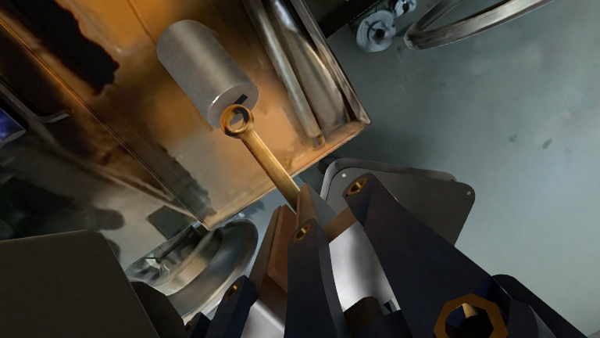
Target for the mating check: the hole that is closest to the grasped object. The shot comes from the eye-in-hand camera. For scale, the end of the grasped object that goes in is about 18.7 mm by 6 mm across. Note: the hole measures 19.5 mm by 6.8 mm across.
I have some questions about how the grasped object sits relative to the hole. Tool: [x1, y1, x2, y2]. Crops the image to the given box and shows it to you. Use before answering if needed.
[160, 60, 310, 210]
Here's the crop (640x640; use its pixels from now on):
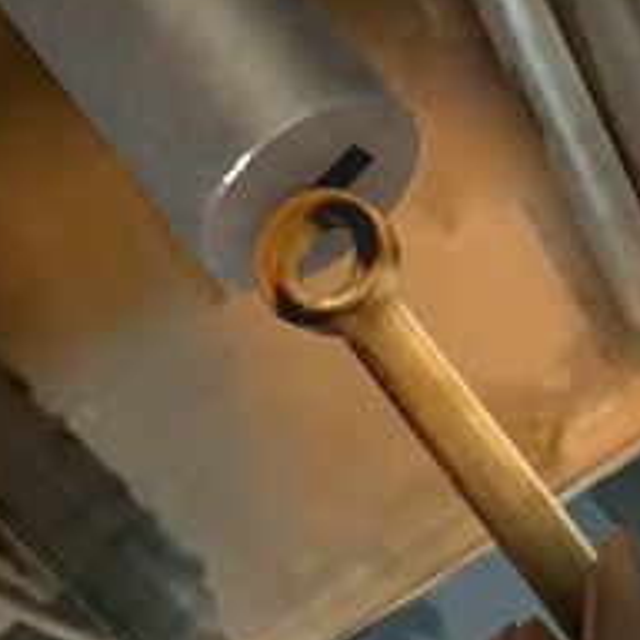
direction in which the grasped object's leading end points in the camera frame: [-0.60, -0.74, 0.29]
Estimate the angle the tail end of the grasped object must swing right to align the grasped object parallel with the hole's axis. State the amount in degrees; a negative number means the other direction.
+1
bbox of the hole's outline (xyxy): [256, 143, 376, 254]
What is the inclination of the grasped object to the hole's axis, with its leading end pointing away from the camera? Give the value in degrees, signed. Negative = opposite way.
+5
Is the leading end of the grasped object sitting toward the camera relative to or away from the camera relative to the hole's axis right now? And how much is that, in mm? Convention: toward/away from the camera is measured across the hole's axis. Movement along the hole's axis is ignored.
toward, 2.9 mm
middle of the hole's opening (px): (317, 200)
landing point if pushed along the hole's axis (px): (286, 210)
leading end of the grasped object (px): (291, 216)
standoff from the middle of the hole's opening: 1.1 mm
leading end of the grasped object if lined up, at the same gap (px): (321, 206)
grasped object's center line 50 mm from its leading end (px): (502, 490)
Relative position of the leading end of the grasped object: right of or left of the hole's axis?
left
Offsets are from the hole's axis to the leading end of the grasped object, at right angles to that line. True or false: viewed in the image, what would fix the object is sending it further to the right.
True
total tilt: 5 degrees
